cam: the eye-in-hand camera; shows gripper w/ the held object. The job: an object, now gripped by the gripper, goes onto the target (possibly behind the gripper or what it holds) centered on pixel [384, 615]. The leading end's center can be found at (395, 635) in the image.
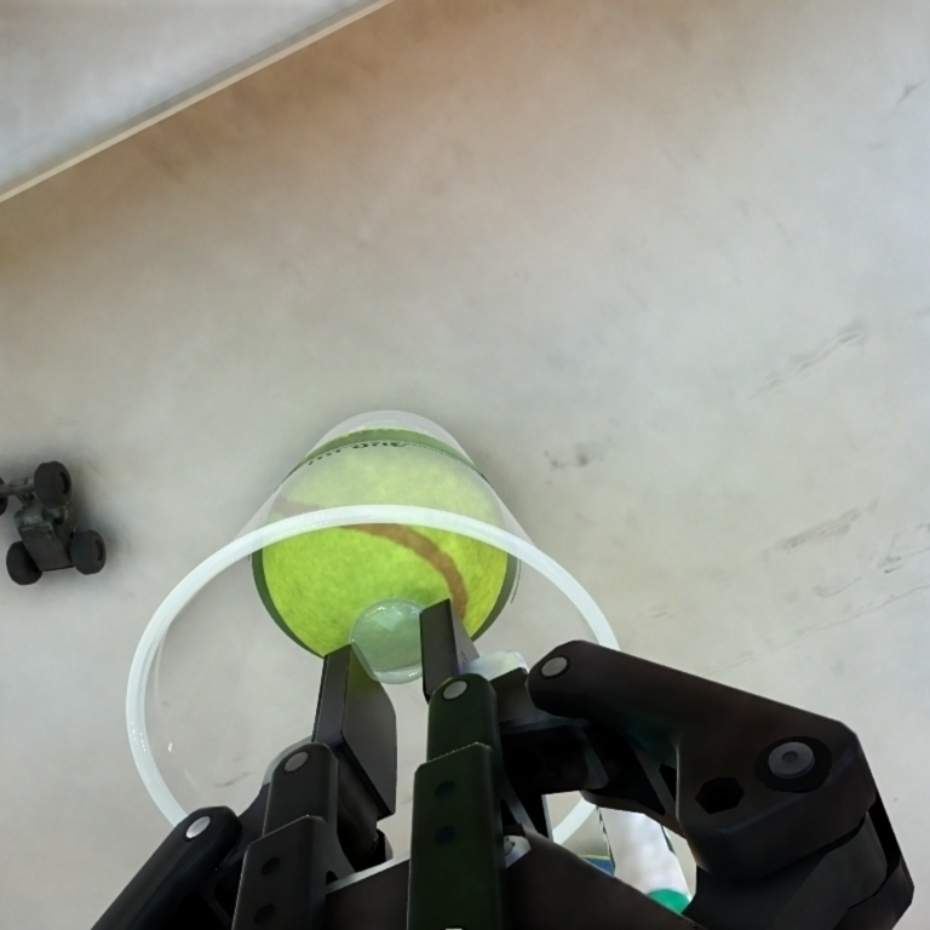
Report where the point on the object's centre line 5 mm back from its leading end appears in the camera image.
(395, 645)
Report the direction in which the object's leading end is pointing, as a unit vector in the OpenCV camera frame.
[-0.07, -0.28, 0.96]
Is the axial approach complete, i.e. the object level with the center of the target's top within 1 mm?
no
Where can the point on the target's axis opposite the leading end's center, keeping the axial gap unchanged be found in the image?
(384, 629)
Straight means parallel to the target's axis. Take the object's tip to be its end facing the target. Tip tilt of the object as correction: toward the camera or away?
As correction, the tip should be tilted 7° toward the camera.
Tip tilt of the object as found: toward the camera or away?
As found, the tip is tilted 7° away from the camera.
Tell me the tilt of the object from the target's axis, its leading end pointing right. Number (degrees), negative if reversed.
1
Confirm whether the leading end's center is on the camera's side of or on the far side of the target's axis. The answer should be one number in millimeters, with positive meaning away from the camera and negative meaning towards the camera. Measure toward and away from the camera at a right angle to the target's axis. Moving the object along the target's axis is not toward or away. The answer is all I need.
1.7
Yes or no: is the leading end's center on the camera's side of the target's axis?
no
